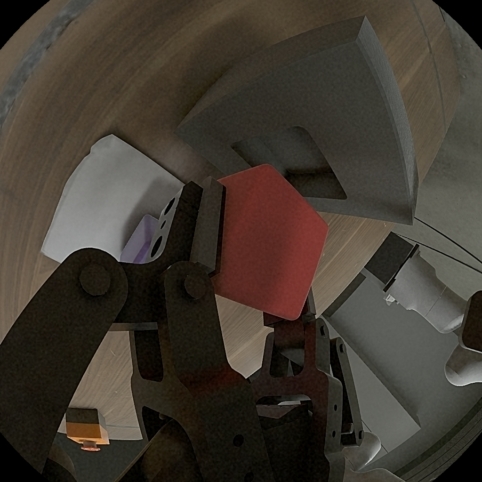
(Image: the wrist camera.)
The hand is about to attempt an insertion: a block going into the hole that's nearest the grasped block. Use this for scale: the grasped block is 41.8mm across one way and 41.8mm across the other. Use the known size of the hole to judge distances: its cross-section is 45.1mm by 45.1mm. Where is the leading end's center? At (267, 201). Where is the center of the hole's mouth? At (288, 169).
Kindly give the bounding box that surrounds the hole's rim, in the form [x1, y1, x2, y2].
[227, 124, 349, 200]
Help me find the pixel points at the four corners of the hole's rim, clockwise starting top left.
(227, 144), (302, 124), (349, 200), (279, 195)
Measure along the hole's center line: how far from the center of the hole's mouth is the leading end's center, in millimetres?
19.8 mm
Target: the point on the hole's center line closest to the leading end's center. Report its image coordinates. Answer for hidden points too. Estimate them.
(271, 204)
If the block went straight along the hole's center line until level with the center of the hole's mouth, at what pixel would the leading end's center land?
(285, 165)
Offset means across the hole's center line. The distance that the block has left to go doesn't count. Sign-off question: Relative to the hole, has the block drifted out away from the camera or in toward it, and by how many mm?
In toward the camera, 1.9 mm
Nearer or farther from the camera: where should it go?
farther
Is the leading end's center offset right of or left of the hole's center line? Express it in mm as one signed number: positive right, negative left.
-2.2
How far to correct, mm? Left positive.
-2.2 mm
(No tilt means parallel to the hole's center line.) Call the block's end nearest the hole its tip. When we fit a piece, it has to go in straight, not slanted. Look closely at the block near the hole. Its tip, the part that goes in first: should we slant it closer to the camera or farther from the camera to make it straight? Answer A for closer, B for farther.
A
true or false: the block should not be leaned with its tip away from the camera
true
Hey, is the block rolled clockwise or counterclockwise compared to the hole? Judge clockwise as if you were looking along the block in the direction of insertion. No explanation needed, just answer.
counterclockwise
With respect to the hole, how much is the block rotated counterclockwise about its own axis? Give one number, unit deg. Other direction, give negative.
5
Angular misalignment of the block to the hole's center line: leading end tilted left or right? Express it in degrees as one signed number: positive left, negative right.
4
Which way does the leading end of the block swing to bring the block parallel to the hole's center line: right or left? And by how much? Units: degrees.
right, 4 degrees
